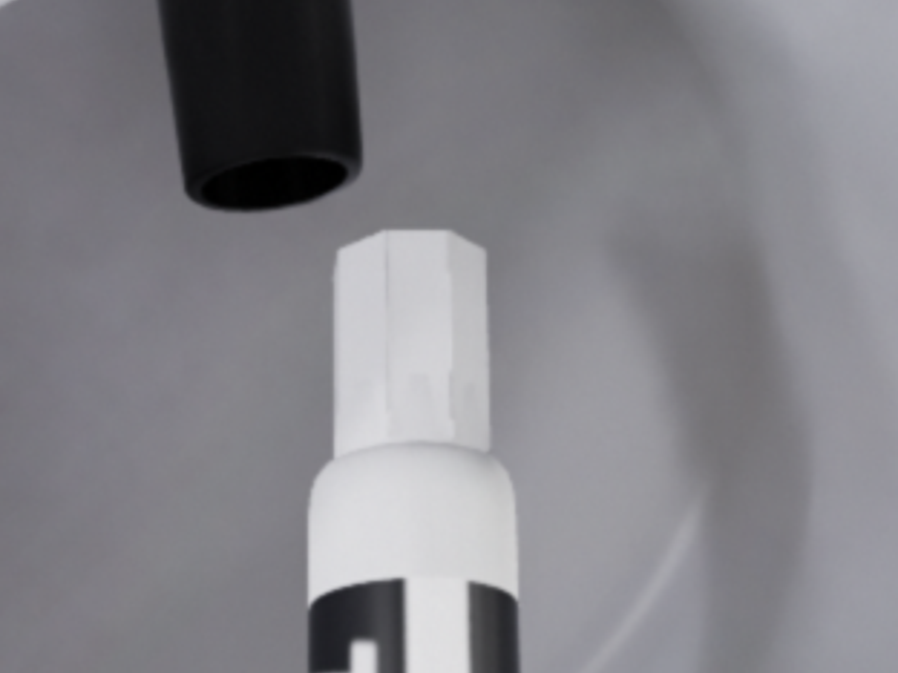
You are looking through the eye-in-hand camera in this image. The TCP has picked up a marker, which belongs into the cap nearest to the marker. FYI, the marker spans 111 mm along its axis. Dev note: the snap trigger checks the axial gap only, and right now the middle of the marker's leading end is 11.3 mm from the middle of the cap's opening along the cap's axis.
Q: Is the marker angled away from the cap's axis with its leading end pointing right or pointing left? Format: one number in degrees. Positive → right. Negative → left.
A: 5

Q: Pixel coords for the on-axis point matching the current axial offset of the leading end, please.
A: (287, 306)

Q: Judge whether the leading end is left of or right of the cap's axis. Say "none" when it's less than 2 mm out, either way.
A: right

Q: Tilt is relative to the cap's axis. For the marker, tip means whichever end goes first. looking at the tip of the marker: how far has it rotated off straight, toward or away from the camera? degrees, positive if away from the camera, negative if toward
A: +10°

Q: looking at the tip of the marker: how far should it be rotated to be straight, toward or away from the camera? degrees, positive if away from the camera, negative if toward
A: -10°

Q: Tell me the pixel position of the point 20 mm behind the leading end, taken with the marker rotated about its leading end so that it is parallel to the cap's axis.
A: (434, 496)

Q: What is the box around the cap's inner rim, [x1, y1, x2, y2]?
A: [200, 156, 348, 208]

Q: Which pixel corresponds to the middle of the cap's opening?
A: (274, 183)

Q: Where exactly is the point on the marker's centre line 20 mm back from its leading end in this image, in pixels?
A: (411, 487)

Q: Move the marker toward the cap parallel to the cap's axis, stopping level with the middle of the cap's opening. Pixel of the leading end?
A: (393, 133)

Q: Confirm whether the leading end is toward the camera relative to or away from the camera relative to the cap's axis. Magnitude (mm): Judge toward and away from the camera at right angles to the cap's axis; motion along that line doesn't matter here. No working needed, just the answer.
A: 8.0 mm toward

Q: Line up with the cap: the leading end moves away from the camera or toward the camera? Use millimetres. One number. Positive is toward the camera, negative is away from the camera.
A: -8.0
